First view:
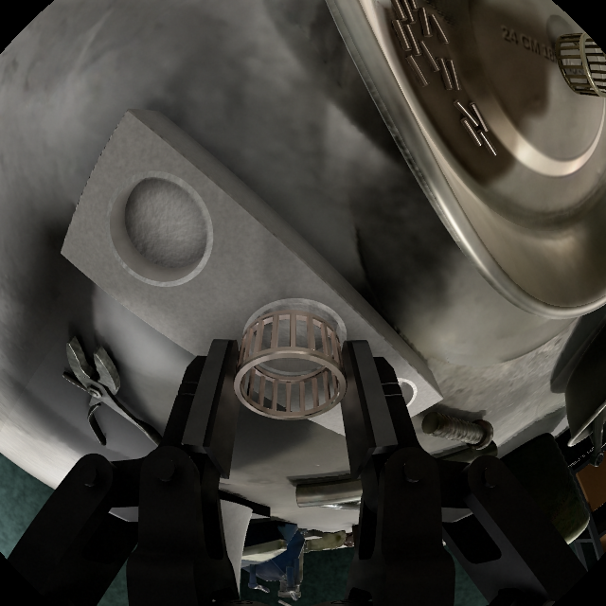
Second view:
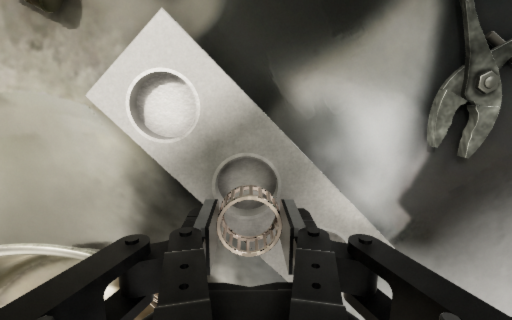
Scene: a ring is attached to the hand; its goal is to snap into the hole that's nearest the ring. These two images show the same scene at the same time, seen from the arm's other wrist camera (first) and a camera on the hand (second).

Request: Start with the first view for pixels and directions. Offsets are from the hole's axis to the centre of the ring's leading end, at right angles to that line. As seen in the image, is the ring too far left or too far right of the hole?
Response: Too far left
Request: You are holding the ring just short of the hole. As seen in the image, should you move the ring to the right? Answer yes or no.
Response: Yes
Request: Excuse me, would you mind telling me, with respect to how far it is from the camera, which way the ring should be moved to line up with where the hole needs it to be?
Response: Farther from the camera
